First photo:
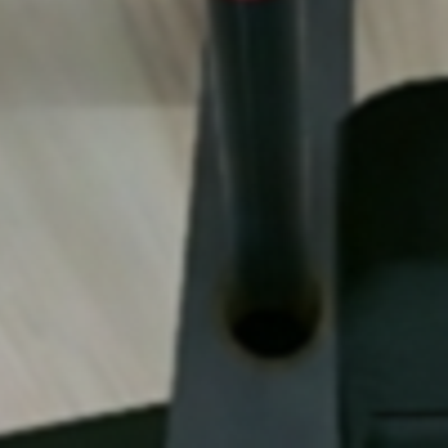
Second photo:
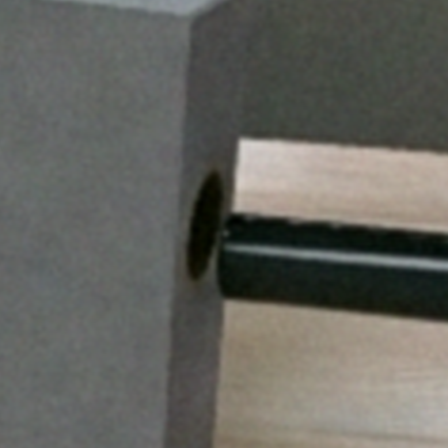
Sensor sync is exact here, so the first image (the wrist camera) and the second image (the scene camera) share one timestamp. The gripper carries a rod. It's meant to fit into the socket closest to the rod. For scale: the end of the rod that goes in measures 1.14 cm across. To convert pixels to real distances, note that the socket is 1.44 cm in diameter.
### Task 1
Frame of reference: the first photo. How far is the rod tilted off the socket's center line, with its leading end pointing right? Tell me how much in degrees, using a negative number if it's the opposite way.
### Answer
4
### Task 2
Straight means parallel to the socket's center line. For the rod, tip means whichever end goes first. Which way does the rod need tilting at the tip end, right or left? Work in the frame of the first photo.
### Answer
Left
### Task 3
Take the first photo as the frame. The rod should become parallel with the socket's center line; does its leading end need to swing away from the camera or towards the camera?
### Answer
Towards
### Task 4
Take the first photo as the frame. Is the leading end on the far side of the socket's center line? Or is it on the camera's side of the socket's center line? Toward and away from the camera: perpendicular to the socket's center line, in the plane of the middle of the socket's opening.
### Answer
Far side
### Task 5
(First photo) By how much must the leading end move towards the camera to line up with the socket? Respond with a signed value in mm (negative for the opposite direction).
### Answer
4
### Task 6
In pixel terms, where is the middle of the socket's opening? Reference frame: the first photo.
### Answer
x=273, y=304
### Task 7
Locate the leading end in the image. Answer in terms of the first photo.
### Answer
x=271, y=267
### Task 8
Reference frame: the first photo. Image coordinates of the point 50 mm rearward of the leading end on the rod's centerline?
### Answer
x=259, y=82
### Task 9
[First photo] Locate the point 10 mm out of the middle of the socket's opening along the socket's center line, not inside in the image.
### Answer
x=276, y=266
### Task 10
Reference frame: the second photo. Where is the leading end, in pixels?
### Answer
x=222, y=255
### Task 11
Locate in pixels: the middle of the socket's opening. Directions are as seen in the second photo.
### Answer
x=205, y=226
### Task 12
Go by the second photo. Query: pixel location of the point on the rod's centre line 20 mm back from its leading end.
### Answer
x=378, y=271
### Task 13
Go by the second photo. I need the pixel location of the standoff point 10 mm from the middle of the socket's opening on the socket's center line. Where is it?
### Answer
x=281, y=240
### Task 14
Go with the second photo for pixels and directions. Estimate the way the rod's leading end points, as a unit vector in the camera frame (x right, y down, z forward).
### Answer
[-0.98, -0.11, 0.15]
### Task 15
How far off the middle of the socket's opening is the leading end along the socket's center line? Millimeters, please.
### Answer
2 mm
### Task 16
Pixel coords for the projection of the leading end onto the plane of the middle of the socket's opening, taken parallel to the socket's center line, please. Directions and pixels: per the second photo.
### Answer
x=204, y=252
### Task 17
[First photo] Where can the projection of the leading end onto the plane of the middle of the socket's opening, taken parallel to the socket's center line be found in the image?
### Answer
x=271, y=276
